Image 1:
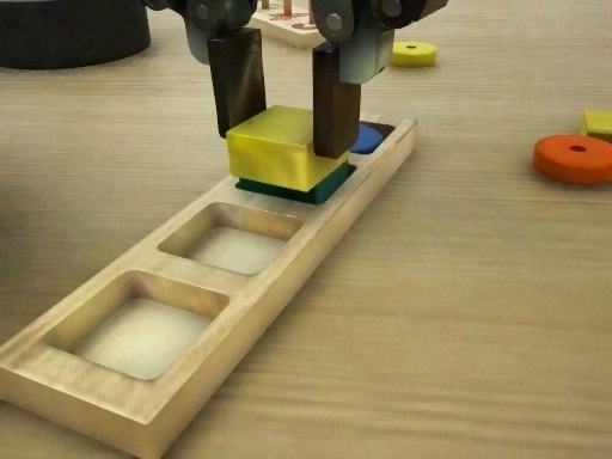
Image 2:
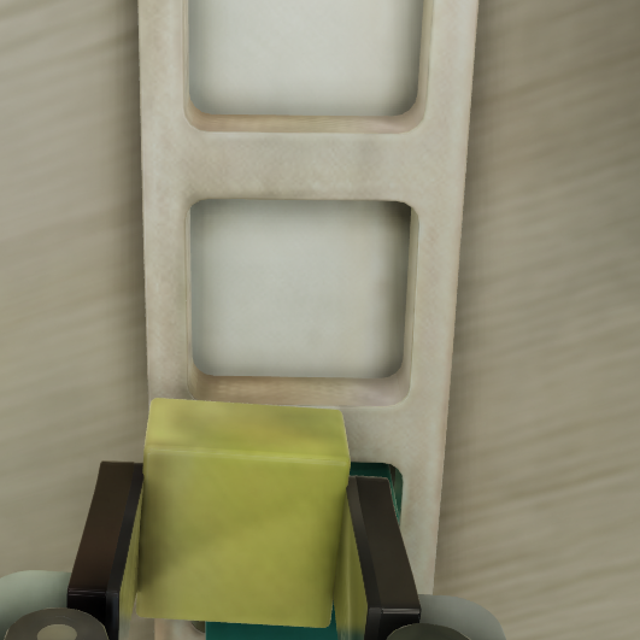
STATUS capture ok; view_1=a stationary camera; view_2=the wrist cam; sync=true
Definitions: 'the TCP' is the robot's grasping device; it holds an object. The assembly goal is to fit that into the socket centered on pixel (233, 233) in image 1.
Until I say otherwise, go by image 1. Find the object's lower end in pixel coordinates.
(291, 167)
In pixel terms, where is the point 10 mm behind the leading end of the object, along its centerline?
(289, 141)
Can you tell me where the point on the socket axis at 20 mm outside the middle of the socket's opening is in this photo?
(228, 181)
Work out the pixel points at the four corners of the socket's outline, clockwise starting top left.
(151, 249), (215, 199), (309, 219), (255, 276)
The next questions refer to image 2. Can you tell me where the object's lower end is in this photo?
(240, 484)
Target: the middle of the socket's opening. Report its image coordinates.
(300, 306)
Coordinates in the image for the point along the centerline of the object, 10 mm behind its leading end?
(240, 517)
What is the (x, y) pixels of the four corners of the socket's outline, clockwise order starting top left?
(184, 198), (422, 201), (408, 407), (186, 405)
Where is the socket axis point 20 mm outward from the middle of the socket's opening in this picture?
(304, 356)
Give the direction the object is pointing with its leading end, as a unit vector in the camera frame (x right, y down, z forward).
[-0.01, -0.38, 0.93]
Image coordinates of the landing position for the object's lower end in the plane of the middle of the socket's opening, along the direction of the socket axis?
(241, 437)
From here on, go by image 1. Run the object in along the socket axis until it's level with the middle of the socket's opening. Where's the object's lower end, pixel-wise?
(292, 206)
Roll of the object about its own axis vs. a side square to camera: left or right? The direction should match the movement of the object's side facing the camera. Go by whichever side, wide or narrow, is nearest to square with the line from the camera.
left
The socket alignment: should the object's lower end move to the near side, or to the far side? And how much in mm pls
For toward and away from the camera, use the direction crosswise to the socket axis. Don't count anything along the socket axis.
17.3 mm to the near side
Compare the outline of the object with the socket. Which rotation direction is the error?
Clockwise
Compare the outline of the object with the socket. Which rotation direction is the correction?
Counterclockwise
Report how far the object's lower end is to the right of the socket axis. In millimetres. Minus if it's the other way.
22.0
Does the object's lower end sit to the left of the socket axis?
no
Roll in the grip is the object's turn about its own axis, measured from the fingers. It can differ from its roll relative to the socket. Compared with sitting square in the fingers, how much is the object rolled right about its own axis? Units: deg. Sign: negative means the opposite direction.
0
